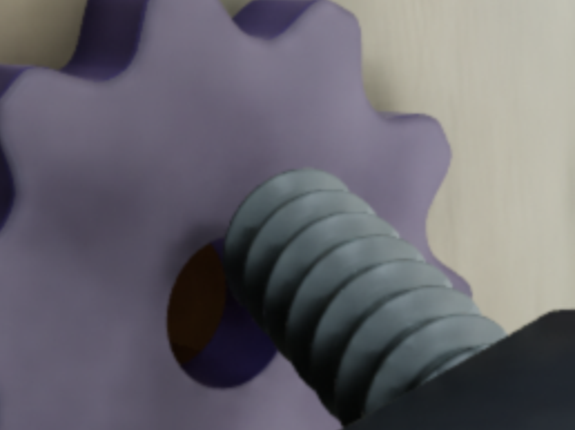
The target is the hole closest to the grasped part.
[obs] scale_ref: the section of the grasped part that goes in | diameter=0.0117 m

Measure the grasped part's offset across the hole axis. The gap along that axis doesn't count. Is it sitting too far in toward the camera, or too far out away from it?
Too far in toward the camera
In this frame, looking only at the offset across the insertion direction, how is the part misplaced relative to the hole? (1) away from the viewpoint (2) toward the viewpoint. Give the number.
2
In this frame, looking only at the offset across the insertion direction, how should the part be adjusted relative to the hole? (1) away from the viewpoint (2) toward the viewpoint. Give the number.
1
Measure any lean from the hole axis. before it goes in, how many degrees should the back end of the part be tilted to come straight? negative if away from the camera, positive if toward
-11°
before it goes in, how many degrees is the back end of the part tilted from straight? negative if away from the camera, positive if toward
+11°
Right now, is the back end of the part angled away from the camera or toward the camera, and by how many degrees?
Toward the camera, 11 degrees
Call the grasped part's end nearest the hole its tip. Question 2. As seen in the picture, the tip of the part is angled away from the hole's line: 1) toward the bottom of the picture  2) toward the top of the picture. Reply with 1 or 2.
2
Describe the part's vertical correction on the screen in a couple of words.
Move it down
